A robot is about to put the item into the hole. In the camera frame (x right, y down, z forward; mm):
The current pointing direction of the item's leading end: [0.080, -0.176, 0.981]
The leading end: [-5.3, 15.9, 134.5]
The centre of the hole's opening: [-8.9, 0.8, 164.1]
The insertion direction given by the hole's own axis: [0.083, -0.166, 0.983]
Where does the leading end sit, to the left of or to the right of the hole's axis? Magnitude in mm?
6.2 mm right
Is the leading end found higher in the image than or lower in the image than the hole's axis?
lower
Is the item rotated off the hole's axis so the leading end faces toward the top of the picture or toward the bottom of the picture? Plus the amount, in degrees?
1 degree up
